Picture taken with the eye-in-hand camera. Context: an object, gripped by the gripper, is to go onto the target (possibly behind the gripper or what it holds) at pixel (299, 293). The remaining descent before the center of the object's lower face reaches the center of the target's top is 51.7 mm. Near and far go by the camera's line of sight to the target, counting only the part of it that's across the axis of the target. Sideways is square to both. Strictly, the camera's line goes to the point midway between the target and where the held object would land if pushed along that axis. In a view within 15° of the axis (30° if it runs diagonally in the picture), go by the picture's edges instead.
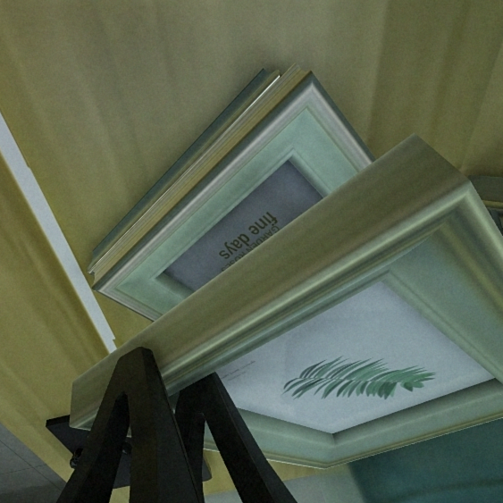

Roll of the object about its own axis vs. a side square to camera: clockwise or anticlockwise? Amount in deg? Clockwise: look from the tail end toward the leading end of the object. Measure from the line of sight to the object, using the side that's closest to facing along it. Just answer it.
19.5° anticlockwise
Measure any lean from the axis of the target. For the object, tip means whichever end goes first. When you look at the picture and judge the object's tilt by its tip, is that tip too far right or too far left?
The tip is too far right.
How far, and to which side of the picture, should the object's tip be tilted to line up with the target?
4.5° to the left
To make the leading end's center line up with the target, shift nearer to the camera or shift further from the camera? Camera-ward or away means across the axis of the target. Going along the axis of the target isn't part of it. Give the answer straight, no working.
further
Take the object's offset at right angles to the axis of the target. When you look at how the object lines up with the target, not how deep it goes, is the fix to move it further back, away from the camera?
Yes
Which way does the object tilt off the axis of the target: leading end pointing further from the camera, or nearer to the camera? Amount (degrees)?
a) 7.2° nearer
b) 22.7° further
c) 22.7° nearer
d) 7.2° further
a
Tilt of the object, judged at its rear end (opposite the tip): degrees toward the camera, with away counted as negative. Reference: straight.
-7.2°
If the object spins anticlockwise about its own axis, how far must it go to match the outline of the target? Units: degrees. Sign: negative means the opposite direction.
-2.2
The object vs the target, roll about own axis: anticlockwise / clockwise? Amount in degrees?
2.2° anticlockwise
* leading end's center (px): (336, 365)
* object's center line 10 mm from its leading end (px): (345, 386)
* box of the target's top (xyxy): [93, 76, 476, 397]
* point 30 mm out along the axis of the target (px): (322, 334)
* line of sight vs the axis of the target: 50.8°
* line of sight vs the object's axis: 69.0°
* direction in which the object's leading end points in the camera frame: [-0.09, -0.73, 0.68]
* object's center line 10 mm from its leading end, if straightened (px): (347, 385)
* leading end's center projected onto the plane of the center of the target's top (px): (293, 289)
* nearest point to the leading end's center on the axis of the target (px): (342, 370)
